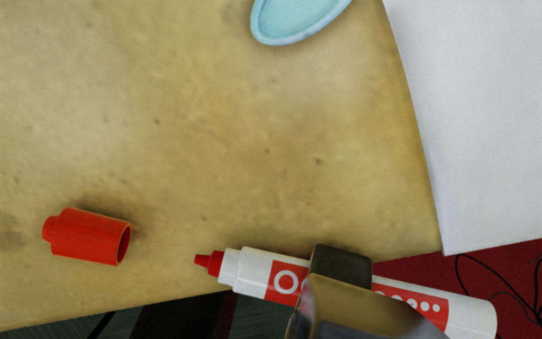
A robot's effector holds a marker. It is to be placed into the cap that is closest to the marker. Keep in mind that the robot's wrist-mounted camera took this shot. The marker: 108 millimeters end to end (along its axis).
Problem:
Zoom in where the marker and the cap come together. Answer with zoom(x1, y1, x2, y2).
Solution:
zoom(70, 109, 300, 339)
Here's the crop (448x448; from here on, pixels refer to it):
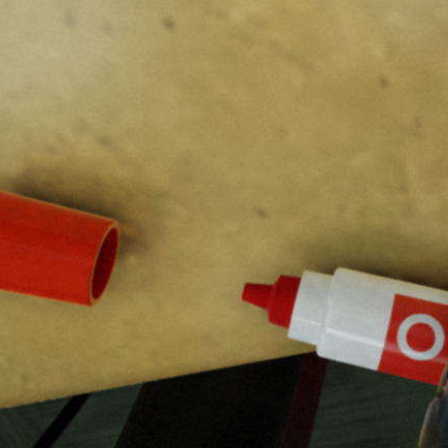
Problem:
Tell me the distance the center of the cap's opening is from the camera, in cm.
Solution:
18.6 cm
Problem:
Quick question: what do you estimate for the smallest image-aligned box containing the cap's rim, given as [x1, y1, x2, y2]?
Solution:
[91, 227, 117, 299]
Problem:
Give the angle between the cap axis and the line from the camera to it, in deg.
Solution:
76°
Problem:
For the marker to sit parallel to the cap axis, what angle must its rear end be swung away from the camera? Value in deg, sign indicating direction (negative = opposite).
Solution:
0
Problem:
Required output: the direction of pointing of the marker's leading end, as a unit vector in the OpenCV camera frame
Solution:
[-0.97, -0.23, -0.01]
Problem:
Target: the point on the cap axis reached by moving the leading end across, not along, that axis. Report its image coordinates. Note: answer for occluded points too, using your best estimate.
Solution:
[244, 293]
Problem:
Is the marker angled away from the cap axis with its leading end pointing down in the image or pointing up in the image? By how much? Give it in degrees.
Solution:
Up, 1°
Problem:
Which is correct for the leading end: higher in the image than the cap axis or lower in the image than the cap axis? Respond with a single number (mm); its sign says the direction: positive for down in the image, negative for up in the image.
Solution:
-0.4
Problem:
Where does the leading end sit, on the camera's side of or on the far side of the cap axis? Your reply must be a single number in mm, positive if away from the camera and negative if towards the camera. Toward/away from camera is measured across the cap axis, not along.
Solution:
-2.1
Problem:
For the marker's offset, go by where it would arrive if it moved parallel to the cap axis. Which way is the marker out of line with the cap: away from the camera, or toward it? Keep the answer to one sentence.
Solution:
It is out of line toward the camera.
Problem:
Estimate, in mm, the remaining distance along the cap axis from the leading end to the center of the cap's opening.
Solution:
26.7 mm
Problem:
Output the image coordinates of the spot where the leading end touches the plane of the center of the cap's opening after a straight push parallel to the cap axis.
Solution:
[102, 260]
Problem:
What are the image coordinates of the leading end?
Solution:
[243, 291]
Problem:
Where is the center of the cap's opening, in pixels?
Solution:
[105, 263]
